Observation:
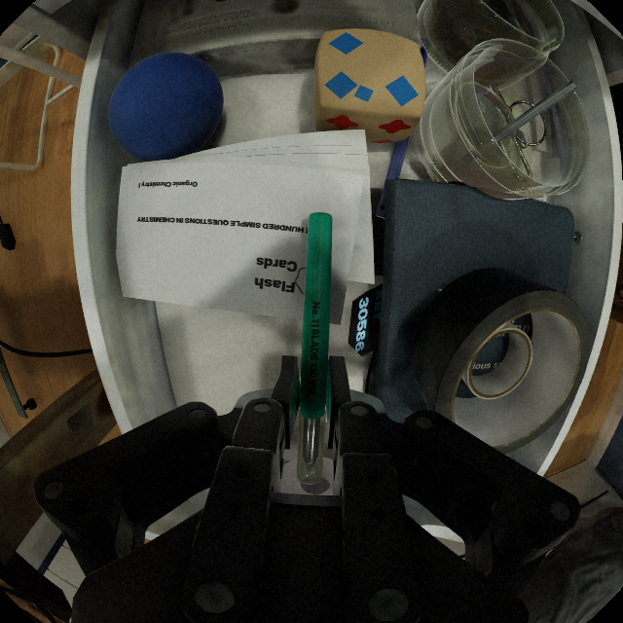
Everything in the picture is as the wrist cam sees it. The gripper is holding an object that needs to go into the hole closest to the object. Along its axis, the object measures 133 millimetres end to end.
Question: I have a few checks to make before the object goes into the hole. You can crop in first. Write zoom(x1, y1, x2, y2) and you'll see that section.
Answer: zoom(240, 400, 350, 510)
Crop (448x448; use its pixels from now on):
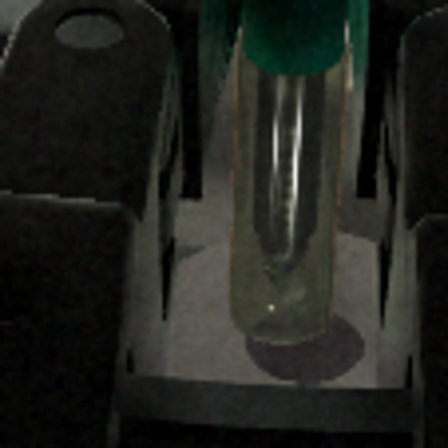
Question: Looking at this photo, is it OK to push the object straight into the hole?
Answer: Not yet. Swing the object's back end 8° toward the camera, pivoting on its leading end. Move the object 3 mm right and 2 mm away from the camera. Then slide it straight in.
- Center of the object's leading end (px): (279, 335)
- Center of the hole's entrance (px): (304, 344)
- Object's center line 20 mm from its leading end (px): (285, 220)
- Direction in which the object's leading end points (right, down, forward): [-0.04, 0.99, 0.16]
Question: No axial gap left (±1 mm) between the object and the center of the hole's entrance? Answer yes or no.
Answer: No
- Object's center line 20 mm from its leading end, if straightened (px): (285, 234)
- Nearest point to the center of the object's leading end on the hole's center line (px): (306, 327)
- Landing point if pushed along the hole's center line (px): (278, 352)
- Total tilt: 8°
